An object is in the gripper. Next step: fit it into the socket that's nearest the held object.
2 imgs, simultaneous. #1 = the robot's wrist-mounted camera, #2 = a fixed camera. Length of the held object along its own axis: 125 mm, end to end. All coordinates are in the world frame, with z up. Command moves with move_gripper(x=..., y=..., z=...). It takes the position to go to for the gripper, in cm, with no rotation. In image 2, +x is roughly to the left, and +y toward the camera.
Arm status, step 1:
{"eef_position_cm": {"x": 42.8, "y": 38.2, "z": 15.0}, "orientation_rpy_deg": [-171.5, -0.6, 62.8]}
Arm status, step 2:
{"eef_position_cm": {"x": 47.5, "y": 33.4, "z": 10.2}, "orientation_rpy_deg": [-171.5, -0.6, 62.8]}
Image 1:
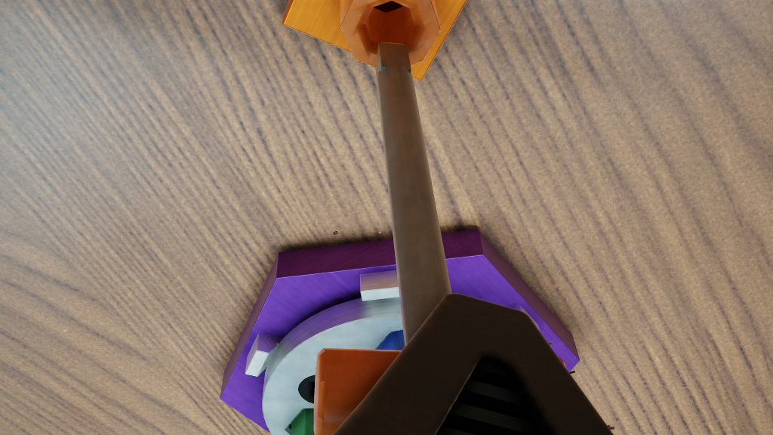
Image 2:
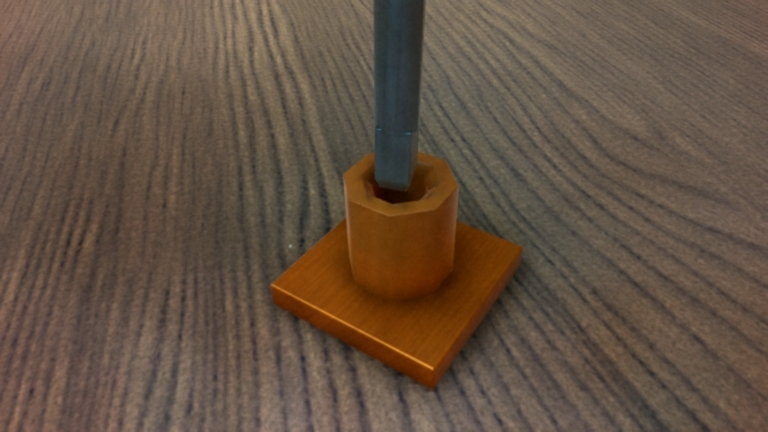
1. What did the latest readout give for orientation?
[-171.5, -0.6, 62.8]
